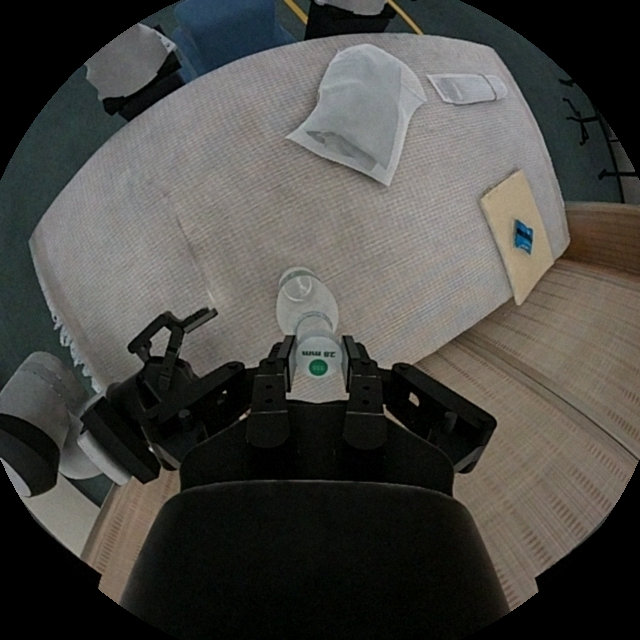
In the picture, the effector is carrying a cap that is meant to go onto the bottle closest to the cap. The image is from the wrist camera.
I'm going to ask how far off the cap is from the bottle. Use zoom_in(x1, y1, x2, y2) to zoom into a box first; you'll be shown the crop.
zoom_in(270, 290, 370, 390)
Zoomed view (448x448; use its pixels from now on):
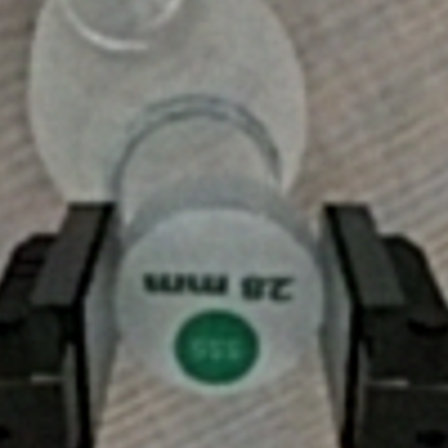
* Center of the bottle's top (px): (204, 215)
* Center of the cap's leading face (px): (218, 267)
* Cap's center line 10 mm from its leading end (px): (218, 294)
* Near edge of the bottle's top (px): (178, 144)
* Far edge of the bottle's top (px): (229, 283)
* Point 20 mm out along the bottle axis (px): (222, 264)
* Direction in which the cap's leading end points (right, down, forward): [0.00, -0.28, 0.96]
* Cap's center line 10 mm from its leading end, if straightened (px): (228, 295)
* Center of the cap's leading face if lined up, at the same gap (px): (218, 253)
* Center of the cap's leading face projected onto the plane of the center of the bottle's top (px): (204, 228)
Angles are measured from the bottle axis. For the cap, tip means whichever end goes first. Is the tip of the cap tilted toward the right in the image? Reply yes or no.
yes
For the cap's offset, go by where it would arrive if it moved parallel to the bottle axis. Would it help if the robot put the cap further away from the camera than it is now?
No
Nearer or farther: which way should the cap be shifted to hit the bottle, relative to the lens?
Nearer
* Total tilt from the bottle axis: 8.5 degrees
